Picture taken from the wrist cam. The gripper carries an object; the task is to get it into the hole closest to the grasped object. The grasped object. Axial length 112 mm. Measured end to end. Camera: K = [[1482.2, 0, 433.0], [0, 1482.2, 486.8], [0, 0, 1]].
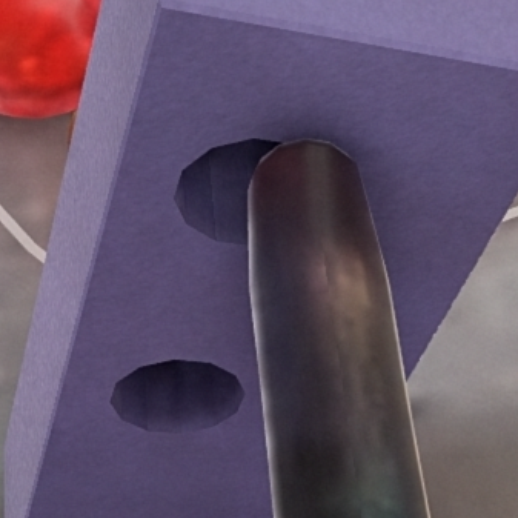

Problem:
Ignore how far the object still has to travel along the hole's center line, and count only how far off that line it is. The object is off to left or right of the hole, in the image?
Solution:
Right
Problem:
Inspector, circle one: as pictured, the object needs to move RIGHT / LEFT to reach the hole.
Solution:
Left
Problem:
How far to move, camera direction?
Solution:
4.7 mm away from the camera.
